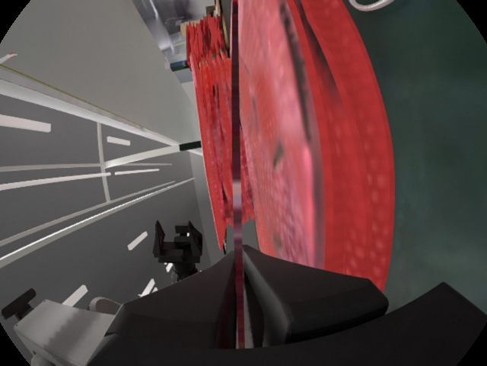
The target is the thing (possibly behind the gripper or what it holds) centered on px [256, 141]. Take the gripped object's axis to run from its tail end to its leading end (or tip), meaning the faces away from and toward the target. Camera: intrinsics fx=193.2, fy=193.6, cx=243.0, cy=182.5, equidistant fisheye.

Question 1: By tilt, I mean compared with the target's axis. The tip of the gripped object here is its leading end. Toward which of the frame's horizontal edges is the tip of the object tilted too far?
Toward the bottom edge
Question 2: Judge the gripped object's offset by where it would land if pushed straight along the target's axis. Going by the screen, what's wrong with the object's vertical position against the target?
It's low
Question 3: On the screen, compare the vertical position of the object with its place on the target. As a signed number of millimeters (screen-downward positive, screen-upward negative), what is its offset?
+30 mm
